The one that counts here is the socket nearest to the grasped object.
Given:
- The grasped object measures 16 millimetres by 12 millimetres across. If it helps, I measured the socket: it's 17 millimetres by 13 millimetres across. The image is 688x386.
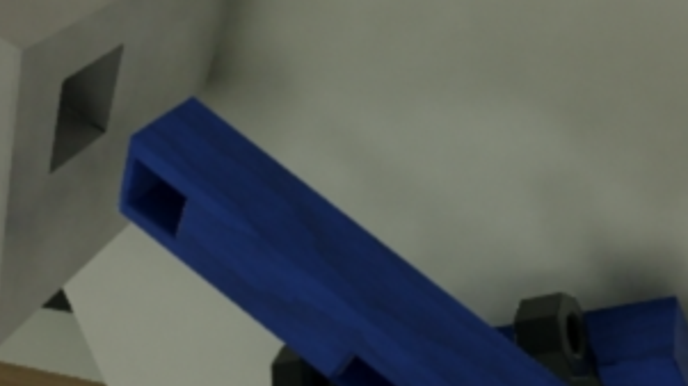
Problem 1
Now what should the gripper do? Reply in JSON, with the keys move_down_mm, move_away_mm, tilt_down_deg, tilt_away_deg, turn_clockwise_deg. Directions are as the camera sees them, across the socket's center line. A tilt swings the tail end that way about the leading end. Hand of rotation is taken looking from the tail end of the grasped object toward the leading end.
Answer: {"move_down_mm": -0.5, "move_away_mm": 0.1, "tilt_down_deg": -7, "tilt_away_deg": 4, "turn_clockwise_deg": 6}
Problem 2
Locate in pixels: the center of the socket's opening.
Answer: (86, 109)
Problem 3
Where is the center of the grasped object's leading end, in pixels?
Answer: (153, 152)
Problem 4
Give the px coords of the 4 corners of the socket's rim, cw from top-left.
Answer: (62, 80), (124, 42), (106, 132), (48, 175)
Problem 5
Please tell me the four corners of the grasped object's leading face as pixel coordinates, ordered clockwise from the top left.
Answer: (129, 134), (192, 94), (173, 167), (115, 209)
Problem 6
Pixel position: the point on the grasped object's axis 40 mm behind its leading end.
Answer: (380, 331)
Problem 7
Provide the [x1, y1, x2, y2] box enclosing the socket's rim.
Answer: [48, 42, 124, 175]
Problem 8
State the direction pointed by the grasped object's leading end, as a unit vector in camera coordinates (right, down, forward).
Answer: [-0.79, -0.61, 0.08]
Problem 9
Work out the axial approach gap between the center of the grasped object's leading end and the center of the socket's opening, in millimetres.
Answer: 11.2 mm
